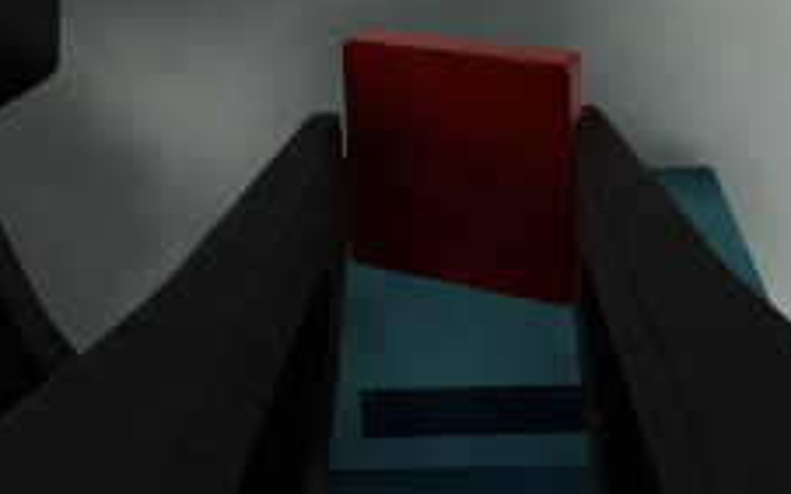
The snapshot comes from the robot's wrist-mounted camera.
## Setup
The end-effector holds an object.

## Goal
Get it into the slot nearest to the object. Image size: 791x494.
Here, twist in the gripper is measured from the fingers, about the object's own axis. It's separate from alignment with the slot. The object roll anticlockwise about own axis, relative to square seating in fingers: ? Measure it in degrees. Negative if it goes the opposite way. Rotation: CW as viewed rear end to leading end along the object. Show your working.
Across its leading end, its midline runs from (359, 254) to (578, 299)
Square in the fingers, that would run from (344, 280) to (582, 272)
So it's rolled about 23° clockwise
Answer: -23
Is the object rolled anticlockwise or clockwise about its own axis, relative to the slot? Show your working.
Across its leading end, its midline runs from (359, 254) to (578, 299)
Matched to the slot, that would run from (344, 278) to (583, 274)
So it's rolled about 21° clockwise
Answer: Clockwise
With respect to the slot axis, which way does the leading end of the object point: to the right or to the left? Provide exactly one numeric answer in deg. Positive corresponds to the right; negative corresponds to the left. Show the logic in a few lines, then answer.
Leading end at (463, 276)
20 mm back along its center line: (458, 94)
If it were straight, that would be at (456, 96)
The difference has a component of 2.3 px to the right
At about 9.75 px/mm, that's 2.3 / 9.75 = 0.2 mm
Its rear end leans asin(0.2 / 20) = 1° that way, so its leading end points to the left
Answer: -1
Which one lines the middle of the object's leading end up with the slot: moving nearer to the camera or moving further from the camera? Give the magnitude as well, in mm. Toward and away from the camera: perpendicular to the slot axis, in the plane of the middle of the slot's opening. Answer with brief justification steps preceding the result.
Leading end at (463, 276), slot at (483, 409)
Gap along the axis ≈ 16.1 mm
Pushed straight in, it lands at (469, 412)
Its miss has a component of 2.0 px nearer to the camera
Scale that way ≈ 6.66 px/mm
Offset = 2.0 / 6.66 = 0.3 mm
Answer: Further, 0.3 mm
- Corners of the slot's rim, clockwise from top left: (359, 389), (609, 383), (617, 432), (349, 438)
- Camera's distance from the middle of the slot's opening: 12.3 cm
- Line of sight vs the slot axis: 51 degrees
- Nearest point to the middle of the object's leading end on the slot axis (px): (478, 273)
